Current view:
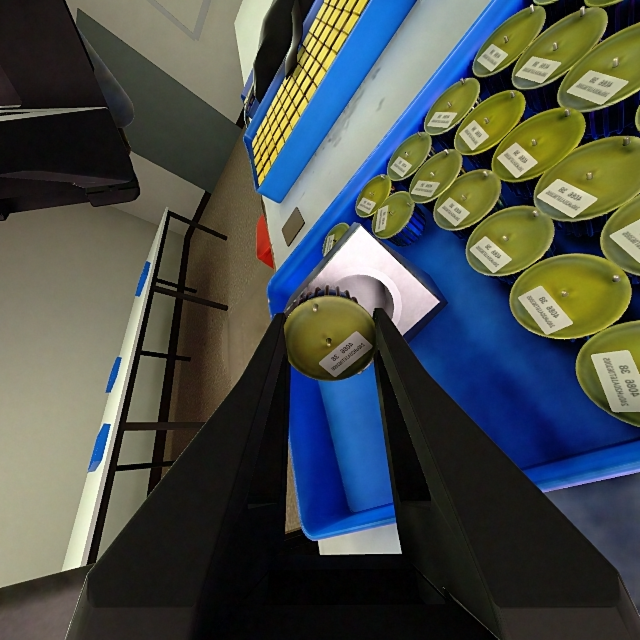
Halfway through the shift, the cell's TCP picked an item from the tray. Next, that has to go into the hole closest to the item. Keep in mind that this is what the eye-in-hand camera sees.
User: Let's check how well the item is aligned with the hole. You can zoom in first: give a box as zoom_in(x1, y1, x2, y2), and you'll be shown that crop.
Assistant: zoom_in(220, 210, 420, 410)
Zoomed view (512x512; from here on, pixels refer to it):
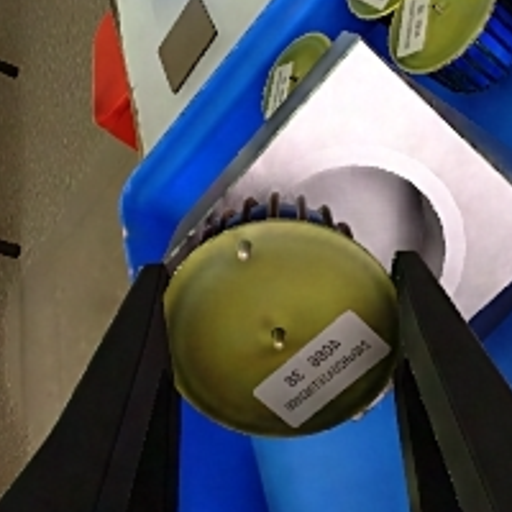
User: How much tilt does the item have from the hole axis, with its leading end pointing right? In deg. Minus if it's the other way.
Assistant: 0
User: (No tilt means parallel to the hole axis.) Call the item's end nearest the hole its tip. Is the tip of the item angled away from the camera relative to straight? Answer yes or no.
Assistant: no
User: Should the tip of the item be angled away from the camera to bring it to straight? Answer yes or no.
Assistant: yes
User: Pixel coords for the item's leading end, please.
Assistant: [277, 267]
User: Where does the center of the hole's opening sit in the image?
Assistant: [350, 258]
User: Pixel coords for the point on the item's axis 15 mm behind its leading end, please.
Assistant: [279, 303]
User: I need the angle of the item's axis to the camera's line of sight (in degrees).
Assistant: 23
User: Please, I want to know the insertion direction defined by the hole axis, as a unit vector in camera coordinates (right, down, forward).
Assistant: [0.02, -0.38, 0.92]
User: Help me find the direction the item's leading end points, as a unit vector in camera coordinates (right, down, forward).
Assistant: [0.02, -0.41, 0.91]
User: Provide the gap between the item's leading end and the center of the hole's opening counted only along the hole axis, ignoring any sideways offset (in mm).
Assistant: 2.3
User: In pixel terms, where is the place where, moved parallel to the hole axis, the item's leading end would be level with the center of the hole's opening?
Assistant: [277, 263]
